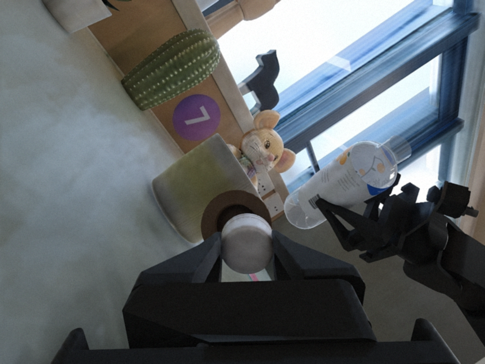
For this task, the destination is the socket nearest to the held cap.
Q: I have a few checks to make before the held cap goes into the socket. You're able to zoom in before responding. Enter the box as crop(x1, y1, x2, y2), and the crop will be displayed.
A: crop(190, 180, 320, 310)
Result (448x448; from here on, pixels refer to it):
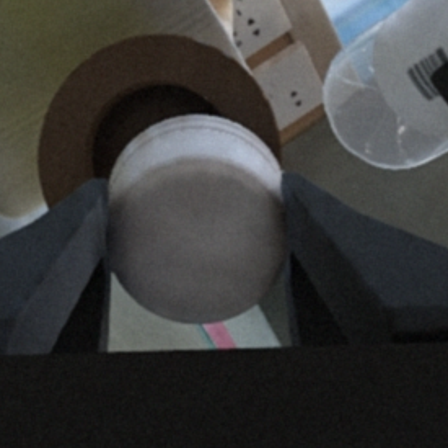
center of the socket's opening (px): (158, 155)
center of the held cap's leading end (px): (196, 198)
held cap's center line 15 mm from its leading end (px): (198, 238)
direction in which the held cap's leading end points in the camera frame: [0.00, -0.24, 0.97]
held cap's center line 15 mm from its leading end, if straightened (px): (190, 200)
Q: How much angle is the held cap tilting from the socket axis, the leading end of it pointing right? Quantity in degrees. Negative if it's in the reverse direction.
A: -4
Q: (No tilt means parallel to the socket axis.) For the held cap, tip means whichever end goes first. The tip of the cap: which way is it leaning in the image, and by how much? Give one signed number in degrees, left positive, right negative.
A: 4°
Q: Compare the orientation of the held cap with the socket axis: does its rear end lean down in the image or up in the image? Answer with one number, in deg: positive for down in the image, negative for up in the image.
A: +24
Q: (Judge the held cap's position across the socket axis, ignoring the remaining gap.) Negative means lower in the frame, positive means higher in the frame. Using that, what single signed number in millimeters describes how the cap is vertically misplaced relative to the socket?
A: -8.2 mm
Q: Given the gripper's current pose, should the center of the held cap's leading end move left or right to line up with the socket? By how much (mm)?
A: left, 10.6 mm
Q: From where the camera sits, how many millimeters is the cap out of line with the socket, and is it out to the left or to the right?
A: 10.6 mm, to the right
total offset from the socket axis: 13.4 mm
